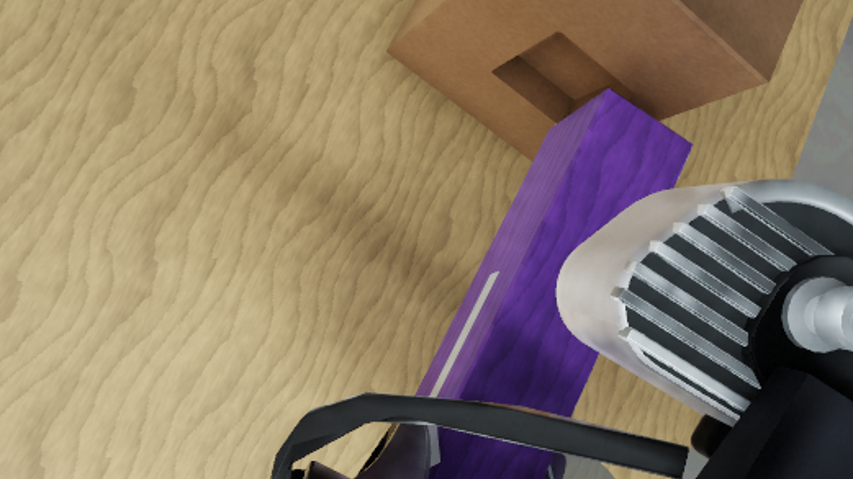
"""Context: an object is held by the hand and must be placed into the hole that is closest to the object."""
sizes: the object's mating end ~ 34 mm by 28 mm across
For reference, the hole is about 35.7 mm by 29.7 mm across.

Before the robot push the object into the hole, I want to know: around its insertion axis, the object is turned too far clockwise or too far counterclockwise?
Too far counterclockwise
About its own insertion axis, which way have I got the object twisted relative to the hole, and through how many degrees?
Counterclockwise, through 9.2 degrees.
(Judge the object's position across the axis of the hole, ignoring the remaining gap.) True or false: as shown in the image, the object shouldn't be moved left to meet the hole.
False
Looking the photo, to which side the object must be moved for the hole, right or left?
Left
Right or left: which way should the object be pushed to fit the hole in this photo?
It should be pushed to the left.
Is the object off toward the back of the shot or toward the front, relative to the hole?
Toward the front
